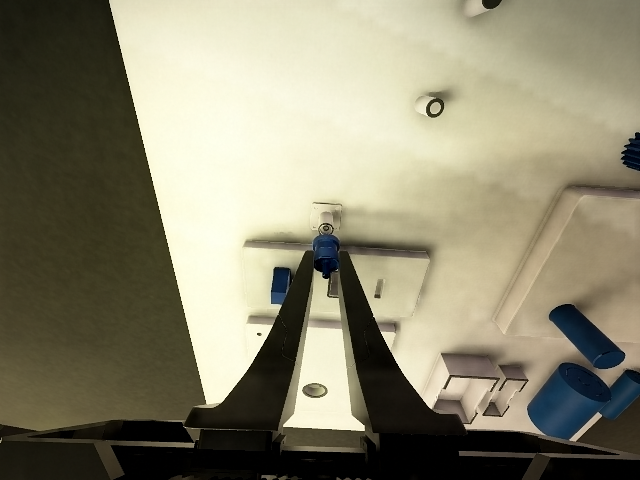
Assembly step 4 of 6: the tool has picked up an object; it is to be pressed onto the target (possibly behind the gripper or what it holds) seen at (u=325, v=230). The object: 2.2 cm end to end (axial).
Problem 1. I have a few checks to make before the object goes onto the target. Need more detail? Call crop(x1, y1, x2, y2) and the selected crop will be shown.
crop(270, 180, 370, 280)
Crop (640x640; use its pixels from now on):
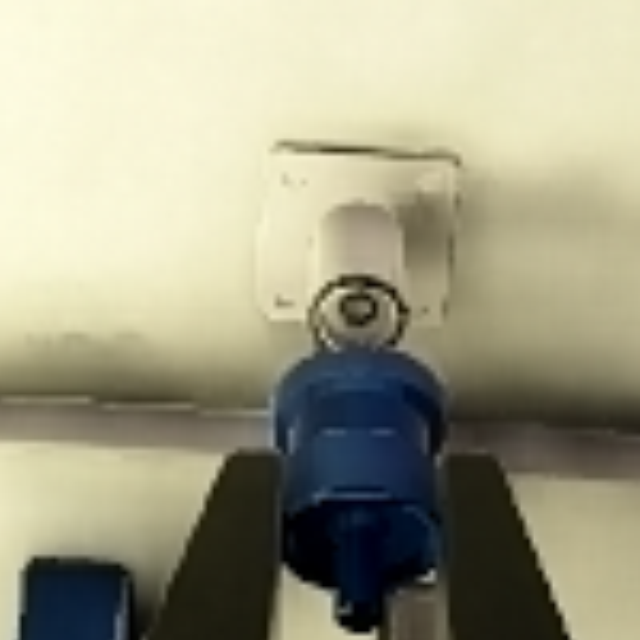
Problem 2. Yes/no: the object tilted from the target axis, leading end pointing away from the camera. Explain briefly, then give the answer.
If it were straight, the object would be seen about 31° from end-on
It's seen about 47° from end-on
Its back end leans 47 - 31 = 16° away from the camera, so its leading end points towards the camera
=> No
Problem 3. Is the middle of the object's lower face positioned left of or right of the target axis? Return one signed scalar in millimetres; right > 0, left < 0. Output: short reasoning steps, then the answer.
Leading end at (359, 403), target at (358, 320)
Gap along the axis ≈ 10.1 mm
Pushed straight on, it lands at (358, 343)
Its miss has a component of 0.5 px right
Scale that way ≈ 11.64 px/mm
Offset = 0.5 / 11.64 = 0.0 mm
=> 0.0
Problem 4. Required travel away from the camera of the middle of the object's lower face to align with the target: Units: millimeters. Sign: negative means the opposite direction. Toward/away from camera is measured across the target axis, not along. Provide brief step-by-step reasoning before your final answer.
Leading end at (359, 403), target at (358, 320)
Gap along the axis ≈ 10.1 mm
Pushed straight on, it lands at (358, 343)
Its miss has a component of 22.7 px away from the camera
Scale that way ≈ 10.22 px/mm
Offset = 22.7 / 10.22 = 2.2 mm
=> -2.2
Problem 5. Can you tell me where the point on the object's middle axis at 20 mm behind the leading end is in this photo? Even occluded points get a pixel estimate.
(359, 601)
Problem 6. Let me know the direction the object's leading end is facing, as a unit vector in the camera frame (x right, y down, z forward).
[0.01, -0.72, 0.69]
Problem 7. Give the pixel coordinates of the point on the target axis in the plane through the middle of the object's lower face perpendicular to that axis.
(358, 379)
